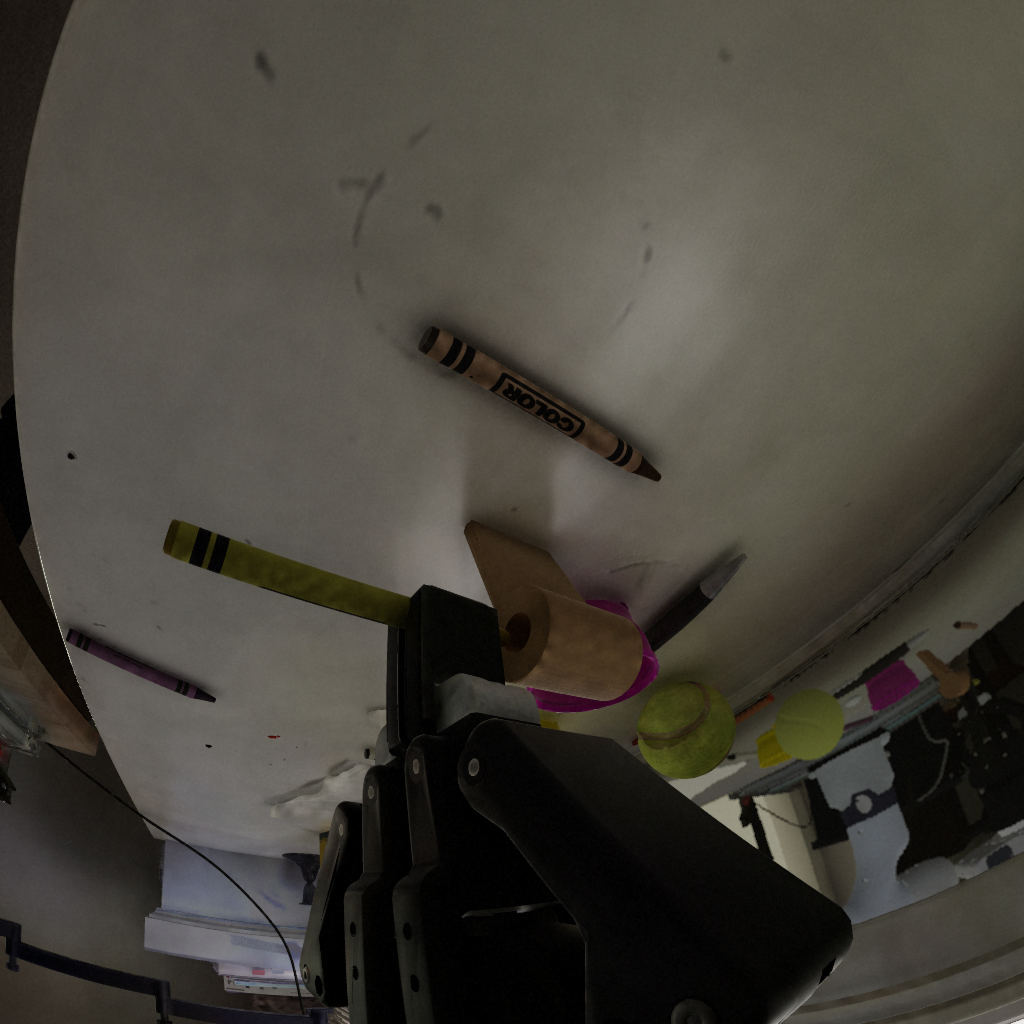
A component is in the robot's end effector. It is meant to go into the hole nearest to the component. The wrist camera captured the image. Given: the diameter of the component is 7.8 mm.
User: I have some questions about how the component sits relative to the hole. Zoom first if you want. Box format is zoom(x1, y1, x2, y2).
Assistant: zoom(460, 600, 560, 700)
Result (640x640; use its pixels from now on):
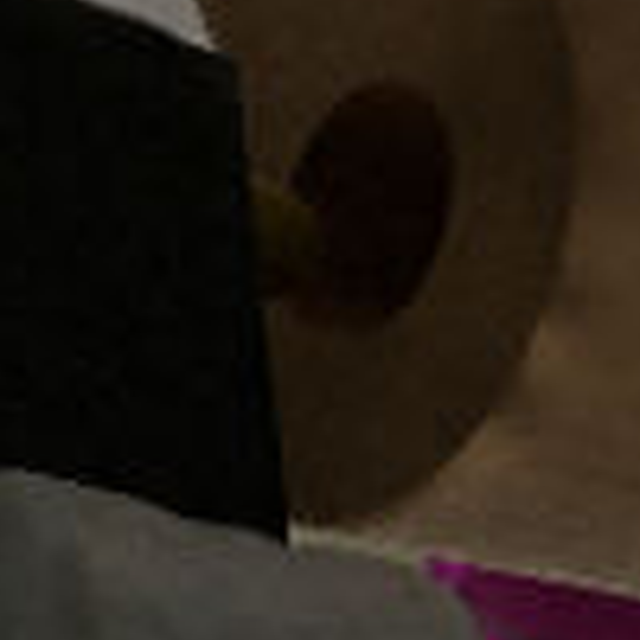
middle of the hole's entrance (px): (363, 210)
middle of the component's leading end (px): (294, 252)
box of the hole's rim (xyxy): [279, 78, 452, 344]
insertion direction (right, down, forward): [0.78, 0.35, 0.51]
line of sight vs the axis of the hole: 54°
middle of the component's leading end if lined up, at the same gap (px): (344, 205)
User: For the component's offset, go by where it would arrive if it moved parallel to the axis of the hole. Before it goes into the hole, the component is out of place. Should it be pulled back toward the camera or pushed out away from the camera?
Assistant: Pulled back
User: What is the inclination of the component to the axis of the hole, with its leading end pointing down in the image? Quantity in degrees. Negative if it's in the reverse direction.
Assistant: -1
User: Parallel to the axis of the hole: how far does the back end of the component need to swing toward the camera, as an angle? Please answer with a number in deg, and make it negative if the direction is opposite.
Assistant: -1
